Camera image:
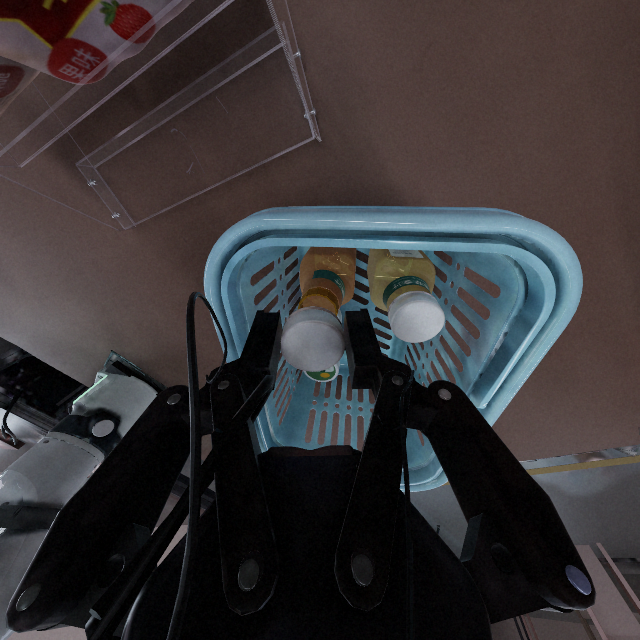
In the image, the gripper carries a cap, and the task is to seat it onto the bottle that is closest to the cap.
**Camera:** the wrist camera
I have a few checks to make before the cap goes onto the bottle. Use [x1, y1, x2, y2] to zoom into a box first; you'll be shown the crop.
[260, 250, 390, 380]
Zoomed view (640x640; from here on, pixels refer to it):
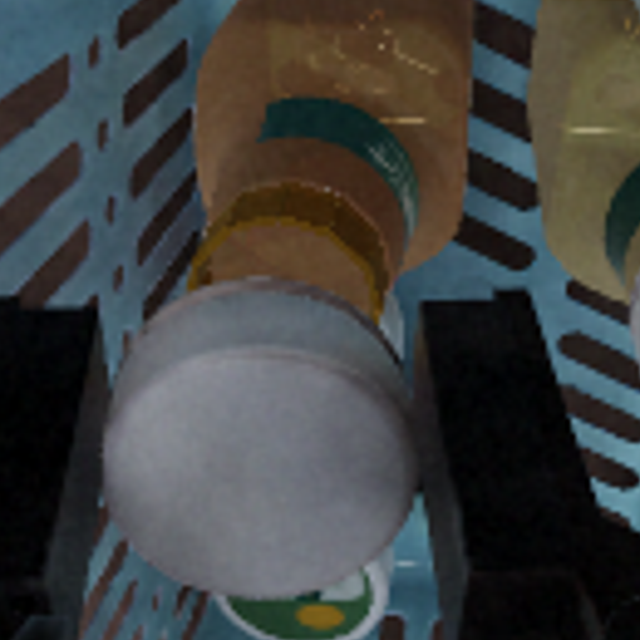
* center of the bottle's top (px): (282, 306)
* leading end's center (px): (261, 406)
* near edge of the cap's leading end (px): (298, 279)
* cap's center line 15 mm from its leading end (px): (260, 476)
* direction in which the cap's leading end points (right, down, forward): [-0.02, -0.52, 0.86]
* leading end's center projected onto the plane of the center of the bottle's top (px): (300, 276)

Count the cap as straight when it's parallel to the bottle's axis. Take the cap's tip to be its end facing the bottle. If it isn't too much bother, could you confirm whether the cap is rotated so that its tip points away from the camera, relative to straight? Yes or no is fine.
Yes

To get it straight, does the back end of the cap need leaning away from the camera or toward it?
Away from the camera

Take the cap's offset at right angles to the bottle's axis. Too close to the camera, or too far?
Too close.

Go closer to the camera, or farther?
Farther.
